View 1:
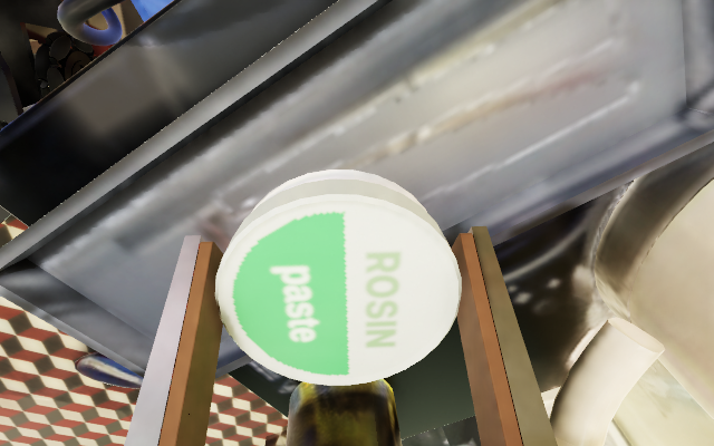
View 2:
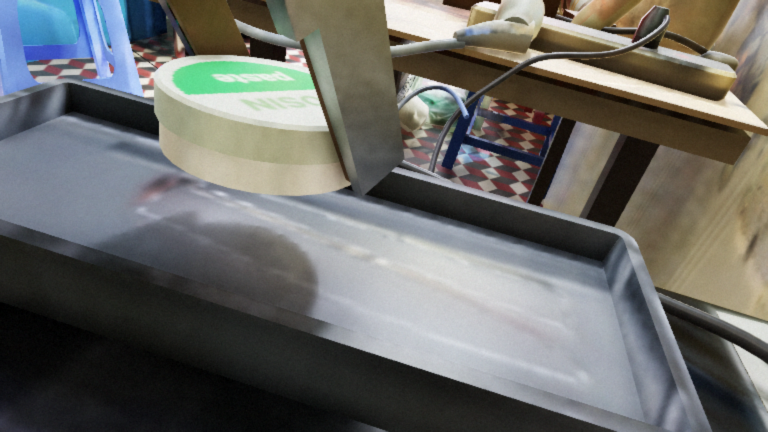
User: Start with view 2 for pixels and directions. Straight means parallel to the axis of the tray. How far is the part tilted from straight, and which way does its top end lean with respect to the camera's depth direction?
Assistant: 4 degrees, top end away from the camera

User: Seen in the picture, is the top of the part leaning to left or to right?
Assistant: right

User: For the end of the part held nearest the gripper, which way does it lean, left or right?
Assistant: right

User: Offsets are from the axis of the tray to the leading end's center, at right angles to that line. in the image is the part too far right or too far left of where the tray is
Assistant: too far left

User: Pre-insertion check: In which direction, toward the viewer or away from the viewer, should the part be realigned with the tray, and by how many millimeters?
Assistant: Away from the viewer, 4.3 mm
